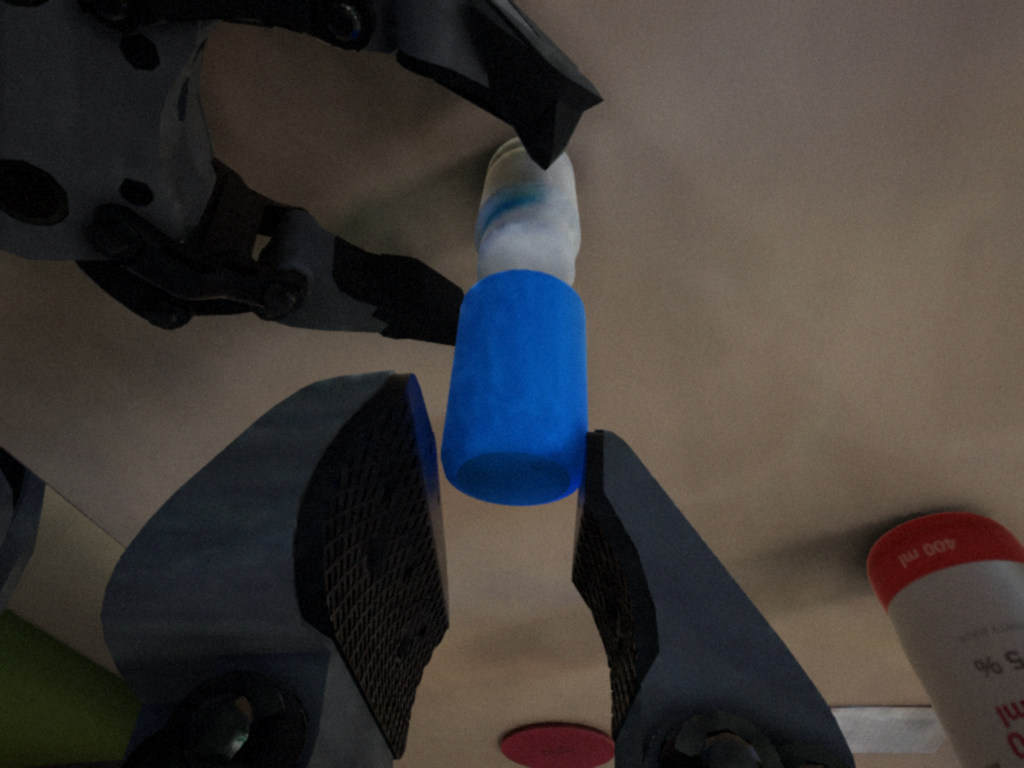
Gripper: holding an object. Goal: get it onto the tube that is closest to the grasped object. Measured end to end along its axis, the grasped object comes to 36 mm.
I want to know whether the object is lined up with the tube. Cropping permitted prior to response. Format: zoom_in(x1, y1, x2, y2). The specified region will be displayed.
zoom_in(280, 220, 700, 640)
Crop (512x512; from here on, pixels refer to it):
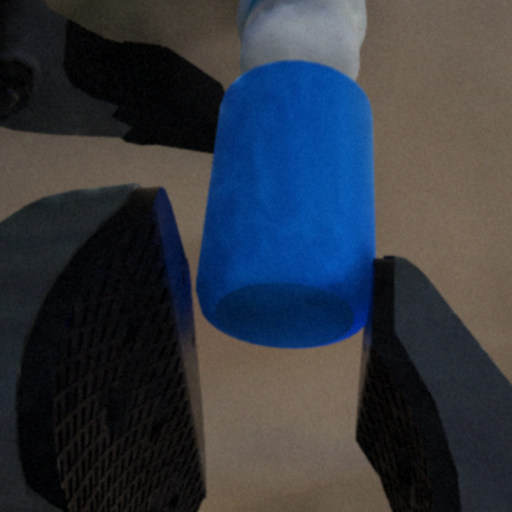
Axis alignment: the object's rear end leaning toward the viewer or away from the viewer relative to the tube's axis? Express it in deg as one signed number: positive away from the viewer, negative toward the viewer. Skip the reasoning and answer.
14
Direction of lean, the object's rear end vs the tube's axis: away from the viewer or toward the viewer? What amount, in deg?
away, 14°
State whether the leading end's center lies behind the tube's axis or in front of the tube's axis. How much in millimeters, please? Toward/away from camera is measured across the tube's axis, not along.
behind, 0.4 mm
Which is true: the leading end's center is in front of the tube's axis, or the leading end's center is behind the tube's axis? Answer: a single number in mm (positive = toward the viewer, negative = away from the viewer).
-0.4
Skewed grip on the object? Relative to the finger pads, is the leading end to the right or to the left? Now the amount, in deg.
right, 1°
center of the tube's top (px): (299, 66)
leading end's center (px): (295, 117)
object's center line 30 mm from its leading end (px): (286, 277)
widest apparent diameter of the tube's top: 121 px
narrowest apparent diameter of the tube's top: 109 px
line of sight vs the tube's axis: 28°
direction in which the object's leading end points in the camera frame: [0.05, -0.80, 0.60]
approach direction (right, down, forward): [0.04, -0.63, 0.78]
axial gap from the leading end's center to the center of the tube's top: 16.8 mm
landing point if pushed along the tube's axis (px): (298, 67)
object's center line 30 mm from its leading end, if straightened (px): (289, 243)
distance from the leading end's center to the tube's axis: 0.4 mm
